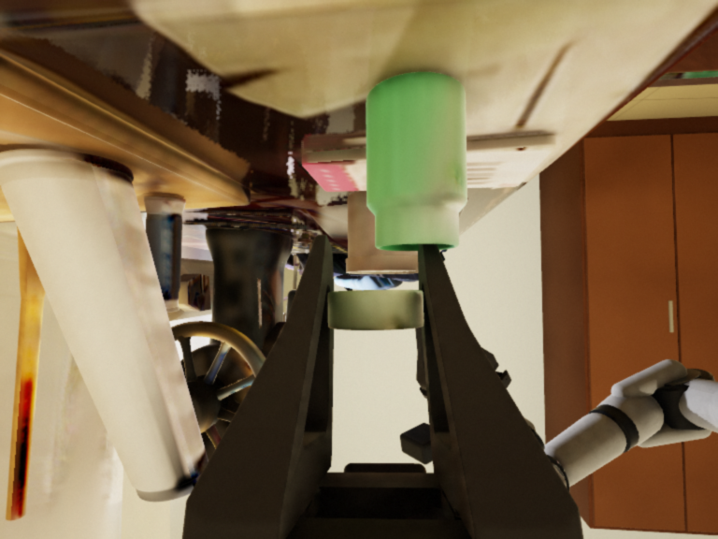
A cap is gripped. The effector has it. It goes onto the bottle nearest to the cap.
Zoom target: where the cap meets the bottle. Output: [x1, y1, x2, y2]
[260, 170, 500, 410]
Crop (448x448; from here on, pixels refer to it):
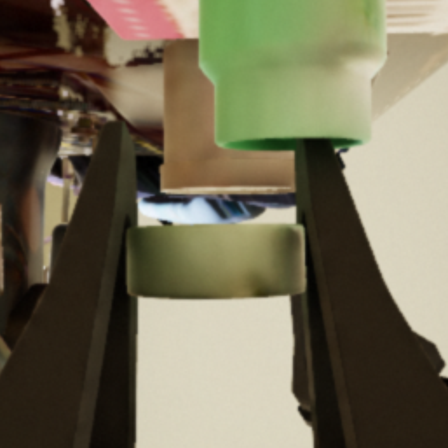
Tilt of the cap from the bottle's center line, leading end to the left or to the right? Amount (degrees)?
1 deg left
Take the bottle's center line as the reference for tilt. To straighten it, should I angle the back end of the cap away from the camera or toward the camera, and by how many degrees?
Away from the camera, 2 degrees
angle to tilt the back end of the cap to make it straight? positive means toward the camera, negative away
-2°
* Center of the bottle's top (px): (291, 144)
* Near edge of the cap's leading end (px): (209, 223)
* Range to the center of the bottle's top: 11.4 cm
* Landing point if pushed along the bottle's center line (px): (214, 147)
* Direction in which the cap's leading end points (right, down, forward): [-0.02, -1.00, 0.08]
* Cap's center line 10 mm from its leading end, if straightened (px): (215, 286)
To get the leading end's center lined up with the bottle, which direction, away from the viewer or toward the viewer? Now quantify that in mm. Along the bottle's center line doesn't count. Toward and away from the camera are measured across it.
Unclear from this view: probably between 11.0 mm toward and 0.0 mm. I'd look again from closer, or from another side.
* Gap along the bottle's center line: 13.1 mm
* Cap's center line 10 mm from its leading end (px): (216, 286)
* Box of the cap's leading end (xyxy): [126, 223, 303, 228]
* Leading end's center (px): (214, 226)
